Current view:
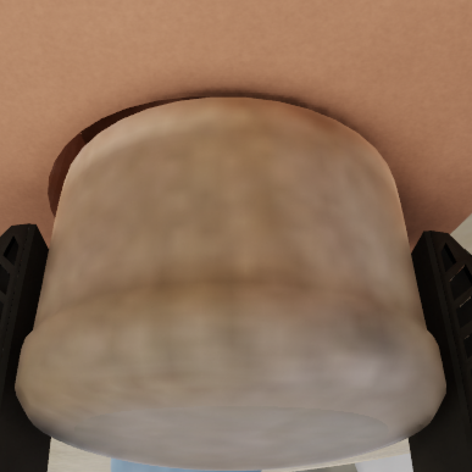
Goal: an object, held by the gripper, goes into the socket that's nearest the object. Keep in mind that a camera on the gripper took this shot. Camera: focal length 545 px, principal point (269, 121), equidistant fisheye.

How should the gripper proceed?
Shift the object 3.2 mm left and 3.9 mm away from the camera. Then guide it straight in.
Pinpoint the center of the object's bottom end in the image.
(229, 218)
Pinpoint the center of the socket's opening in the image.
(213, 220)
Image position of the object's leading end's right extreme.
(390, 218)
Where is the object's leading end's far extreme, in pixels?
(226, 295)
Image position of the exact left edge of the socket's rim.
(51, 212)
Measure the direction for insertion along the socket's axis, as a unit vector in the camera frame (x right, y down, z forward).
[-0.04, -0.71, 0.70]
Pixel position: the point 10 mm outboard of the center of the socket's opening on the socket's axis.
(211, 263)
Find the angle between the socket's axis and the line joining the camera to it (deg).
55.5°
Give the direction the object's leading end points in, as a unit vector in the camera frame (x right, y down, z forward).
[-0.04, -0.70, 0.72]
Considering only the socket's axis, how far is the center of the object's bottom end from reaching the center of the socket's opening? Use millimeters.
2.1 mm
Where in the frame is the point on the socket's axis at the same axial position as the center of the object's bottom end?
(213, 229)
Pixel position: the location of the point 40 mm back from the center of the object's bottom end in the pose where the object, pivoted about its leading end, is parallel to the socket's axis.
(229, 424)
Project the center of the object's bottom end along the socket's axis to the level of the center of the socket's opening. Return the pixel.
(229, 209)
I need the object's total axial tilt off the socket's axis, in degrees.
1.0°
